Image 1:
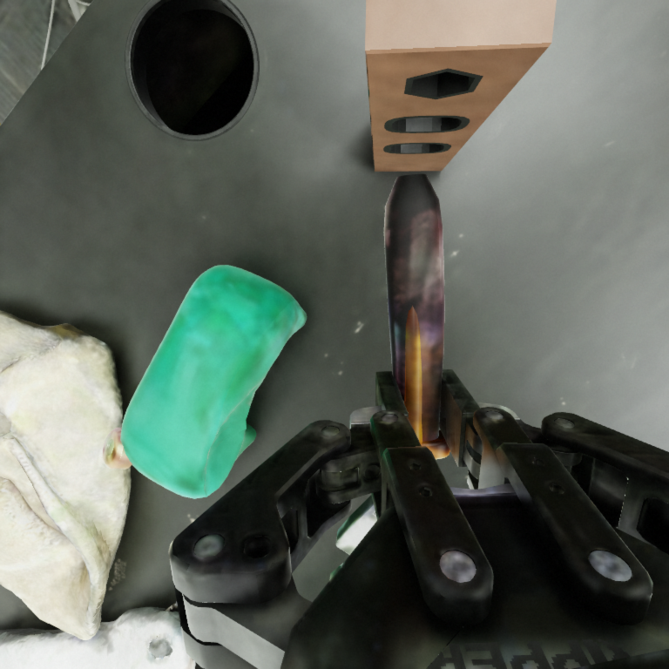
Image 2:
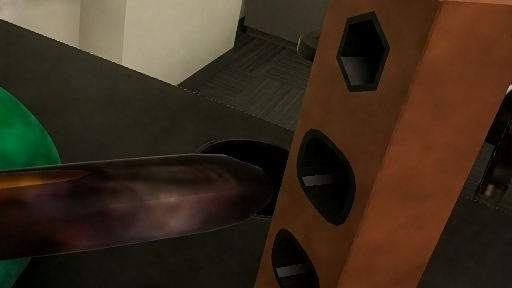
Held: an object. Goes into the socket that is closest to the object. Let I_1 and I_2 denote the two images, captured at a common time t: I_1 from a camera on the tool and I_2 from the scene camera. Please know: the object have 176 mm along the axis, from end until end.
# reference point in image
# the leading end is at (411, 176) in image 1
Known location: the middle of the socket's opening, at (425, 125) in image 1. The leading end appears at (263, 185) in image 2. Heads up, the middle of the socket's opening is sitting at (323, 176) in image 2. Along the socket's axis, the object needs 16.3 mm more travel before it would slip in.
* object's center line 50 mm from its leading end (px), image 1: (411, 311)
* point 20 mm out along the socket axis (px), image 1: (422, 185)
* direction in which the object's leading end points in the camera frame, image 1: [-0.03, -0.99, -0.16]
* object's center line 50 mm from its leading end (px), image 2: (76, 201)
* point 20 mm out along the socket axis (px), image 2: (259, 182)
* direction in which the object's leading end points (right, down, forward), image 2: [0.86, -0.04, 0.51]
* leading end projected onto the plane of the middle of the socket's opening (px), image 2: (313, 179)
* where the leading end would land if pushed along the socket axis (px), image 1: (413, 128)

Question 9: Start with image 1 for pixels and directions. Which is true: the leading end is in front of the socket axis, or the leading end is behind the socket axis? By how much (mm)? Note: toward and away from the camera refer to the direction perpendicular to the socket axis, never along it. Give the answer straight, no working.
behind, 4 mm

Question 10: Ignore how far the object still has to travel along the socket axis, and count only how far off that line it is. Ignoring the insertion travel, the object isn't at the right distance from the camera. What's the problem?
It's too far from the camera.

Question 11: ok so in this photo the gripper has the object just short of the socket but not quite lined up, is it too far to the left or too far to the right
too far to the left

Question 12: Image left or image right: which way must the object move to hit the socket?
Image right

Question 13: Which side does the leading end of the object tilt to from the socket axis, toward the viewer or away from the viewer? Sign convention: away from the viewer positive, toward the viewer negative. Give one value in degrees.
3

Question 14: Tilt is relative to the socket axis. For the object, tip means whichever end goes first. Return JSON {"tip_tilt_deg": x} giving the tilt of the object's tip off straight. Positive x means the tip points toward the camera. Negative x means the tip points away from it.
{"tip_tilt_deg": -3}

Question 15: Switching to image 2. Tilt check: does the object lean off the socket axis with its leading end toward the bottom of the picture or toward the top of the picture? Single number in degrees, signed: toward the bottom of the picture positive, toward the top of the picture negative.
1

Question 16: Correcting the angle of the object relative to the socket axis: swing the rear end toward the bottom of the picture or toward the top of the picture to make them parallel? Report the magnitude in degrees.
down, 1°
